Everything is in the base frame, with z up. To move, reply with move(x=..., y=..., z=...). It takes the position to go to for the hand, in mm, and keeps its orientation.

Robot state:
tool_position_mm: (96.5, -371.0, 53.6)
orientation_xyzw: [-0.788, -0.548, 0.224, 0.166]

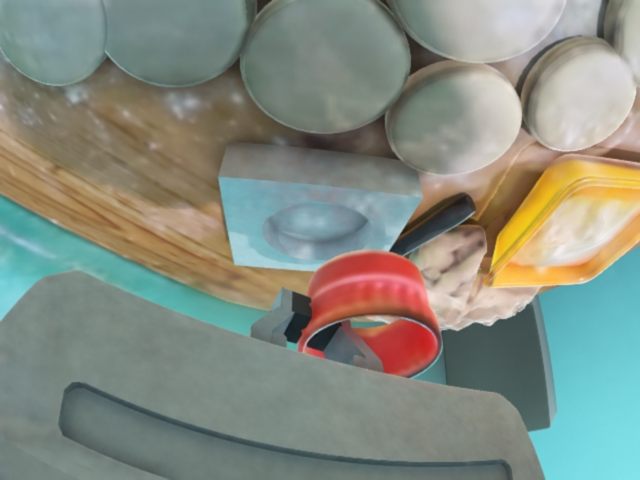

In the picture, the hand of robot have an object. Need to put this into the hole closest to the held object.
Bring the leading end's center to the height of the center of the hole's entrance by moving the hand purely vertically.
move(x=96.5, y=-371.0, z=11.7)
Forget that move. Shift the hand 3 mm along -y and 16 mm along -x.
move(x=80.5, y=-374.0, z=53.6)
